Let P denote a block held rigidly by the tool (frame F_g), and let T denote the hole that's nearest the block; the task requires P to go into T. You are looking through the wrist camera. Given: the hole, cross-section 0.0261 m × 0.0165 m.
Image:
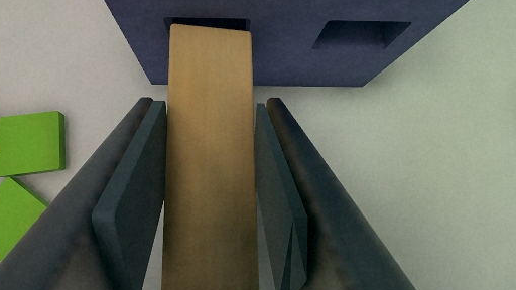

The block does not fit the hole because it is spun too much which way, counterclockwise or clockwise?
clockwise
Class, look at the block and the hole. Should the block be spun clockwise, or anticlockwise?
anticlockwise
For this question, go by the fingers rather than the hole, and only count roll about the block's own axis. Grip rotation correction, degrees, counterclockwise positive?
+9°
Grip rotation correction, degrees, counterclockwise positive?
+9°
